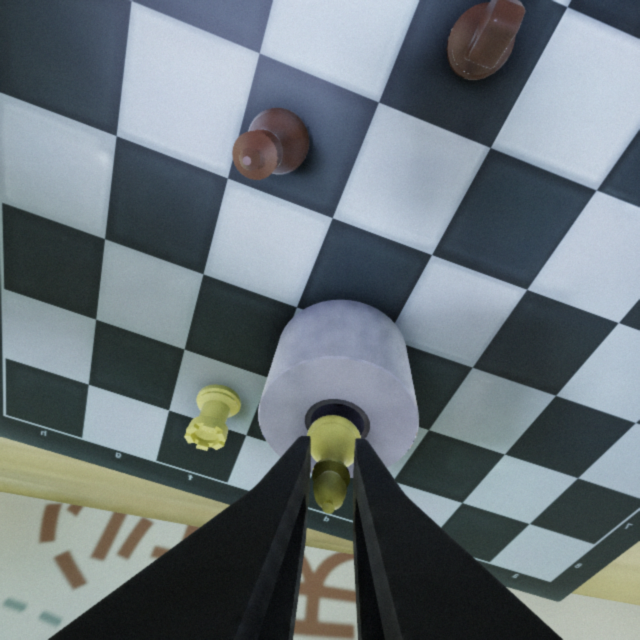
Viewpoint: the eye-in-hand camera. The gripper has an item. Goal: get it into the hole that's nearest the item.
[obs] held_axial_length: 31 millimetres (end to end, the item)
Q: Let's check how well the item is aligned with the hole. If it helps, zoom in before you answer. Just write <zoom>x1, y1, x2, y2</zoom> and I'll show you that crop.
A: <zoom>230, 370, 460, 600</zoom>
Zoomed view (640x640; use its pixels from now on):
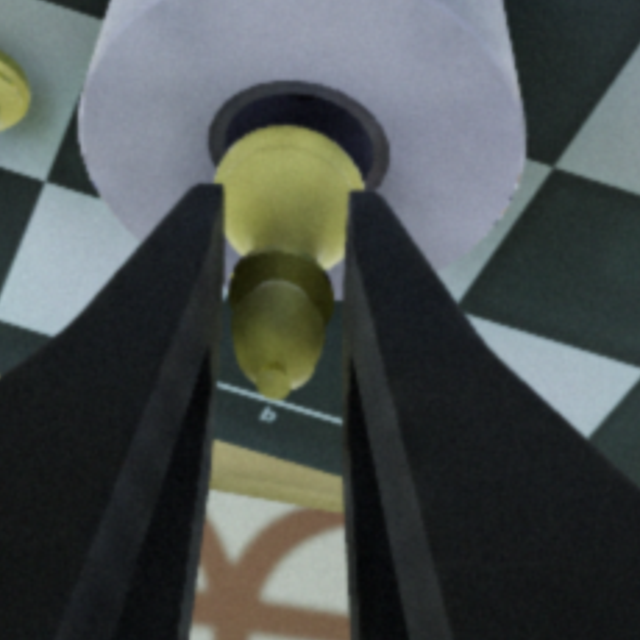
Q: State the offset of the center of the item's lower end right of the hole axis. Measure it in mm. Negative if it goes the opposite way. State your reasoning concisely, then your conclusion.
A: Leading end at [289, 192], hole at [298, 150]
Gap along the axis ≈ 6.9 mm
Pushed straight in, it lands at [292, 148]
Its miss has a component of 5.8 px left
Scale that way ≈ 8.67 px/mm
Offset = 5.8 / 8.67 = 0.7 mm
So: -0.7
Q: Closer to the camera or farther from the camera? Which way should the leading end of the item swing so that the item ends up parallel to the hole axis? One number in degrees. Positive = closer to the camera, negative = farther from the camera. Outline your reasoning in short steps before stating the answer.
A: If it were straight, the item would be seen about 45° from end-on
It's seen about 28° from end-on
Its rear end leans 45 - 28 = 17° closer to the camera, so its leading end points farther from the camera
So: 17
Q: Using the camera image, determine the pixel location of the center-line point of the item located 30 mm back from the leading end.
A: [283, 364]
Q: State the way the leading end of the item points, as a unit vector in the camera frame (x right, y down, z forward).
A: [0.05, -0.20, 0.98]
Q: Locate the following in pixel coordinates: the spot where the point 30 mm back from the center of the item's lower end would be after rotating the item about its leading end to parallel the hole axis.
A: [272, 446]
